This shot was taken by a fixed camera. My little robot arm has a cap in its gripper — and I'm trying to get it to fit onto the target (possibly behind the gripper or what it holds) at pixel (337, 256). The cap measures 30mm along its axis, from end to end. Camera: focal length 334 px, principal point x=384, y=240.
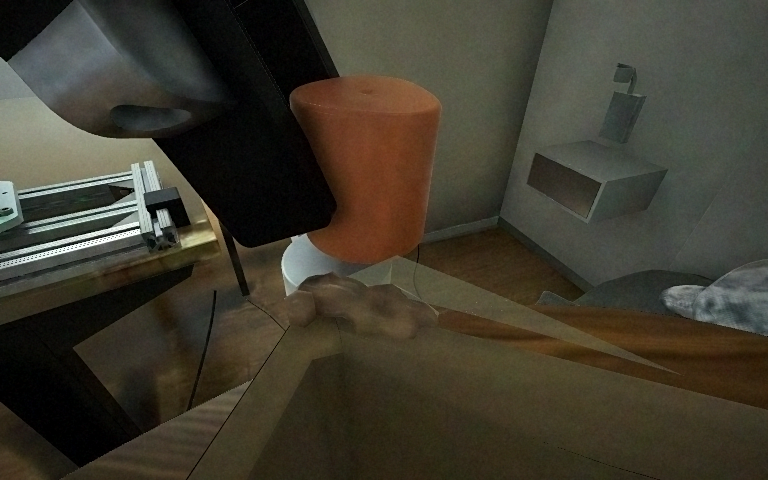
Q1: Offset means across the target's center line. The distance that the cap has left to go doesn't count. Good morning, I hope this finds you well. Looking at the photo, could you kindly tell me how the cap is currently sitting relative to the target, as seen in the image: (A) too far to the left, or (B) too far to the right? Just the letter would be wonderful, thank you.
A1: B
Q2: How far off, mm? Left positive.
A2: -6.7 mm
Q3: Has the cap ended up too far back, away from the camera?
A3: Yes
